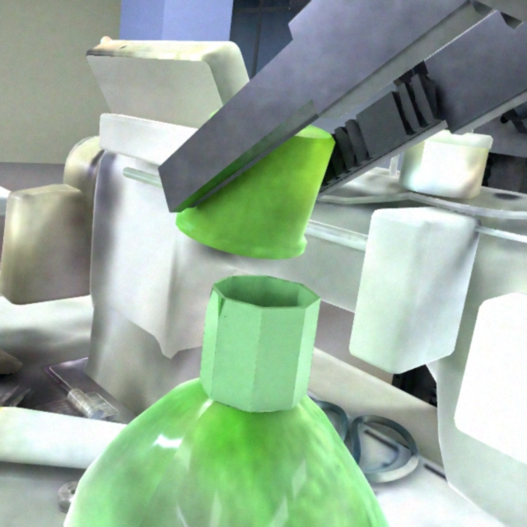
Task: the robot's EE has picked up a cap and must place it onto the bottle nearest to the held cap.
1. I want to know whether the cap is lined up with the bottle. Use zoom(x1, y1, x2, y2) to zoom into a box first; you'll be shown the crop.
zoom(50, 60, 370, 380)
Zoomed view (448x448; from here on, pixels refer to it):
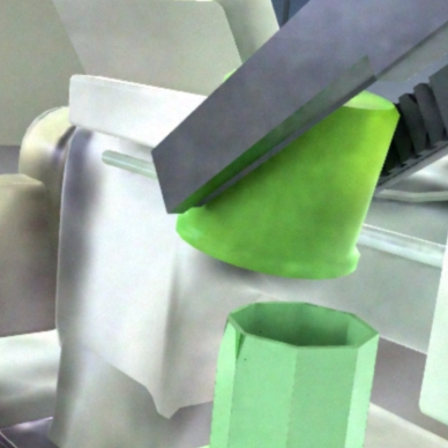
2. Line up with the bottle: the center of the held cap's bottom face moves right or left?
right
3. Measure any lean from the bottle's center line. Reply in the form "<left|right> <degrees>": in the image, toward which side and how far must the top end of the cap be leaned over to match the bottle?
left 6
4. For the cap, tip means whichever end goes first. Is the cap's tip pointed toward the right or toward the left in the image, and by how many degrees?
Toward the left, 6°
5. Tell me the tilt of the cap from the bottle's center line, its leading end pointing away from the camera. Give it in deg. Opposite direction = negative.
6
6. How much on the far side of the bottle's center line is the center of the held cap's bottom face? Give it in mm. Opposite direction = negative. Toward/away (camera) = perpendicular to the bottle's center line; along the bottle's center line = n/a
8.6
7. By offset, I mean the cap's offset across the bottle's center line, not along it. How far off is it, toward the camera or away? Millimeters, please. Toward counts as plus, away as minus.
-8.6 mm
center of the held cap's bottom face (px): (266, 247)
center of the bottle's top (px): (300, 322)
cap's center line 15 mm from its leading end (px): (282, 176)
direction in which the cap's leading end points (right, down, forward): [-0.22, 0.91, 0.36]
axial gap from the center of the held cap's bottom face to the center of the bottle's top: 12.2 mm
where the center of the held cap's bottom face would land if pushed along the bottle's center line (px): (259, 305)
